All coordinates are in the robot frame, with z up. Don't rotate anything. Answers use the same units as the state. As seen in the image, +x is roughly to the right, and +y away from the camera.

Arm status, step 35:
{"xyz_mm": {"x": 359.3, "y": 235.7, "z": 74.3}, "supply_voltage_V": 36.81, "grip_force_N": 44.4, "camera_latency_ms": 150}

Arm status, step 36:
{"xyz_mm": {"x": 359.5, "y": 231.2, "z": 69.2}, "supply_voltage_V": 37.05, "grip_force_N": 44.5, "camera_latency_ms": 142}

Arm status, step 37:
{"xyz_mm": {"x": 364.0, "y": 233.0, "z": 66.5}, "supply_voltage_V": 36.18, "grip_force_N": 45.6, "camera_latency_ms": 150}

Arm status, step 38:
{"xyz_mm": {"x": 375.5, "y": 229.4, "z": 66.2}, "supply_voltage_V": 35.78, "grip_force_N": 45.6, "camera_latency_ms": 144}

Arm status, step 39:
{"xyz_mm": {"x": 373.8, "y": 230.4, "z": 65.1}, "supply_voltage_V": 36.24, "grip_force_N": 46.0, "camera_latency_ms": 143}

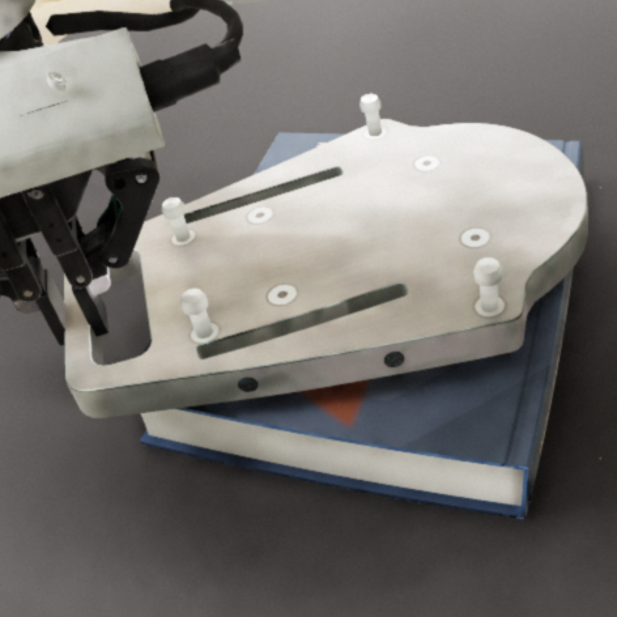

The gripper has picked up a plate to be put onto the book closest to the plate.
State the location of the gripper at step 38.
{"x": 375.5, "y": 229.4, "z": 66.2}
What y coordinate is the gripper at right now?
230.4 mm
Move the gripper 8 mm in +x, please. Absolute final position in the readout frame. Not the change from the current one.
{"x": 381.8, "y": 230.4, "z": 65.1}
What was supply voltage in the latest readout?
36.24 V
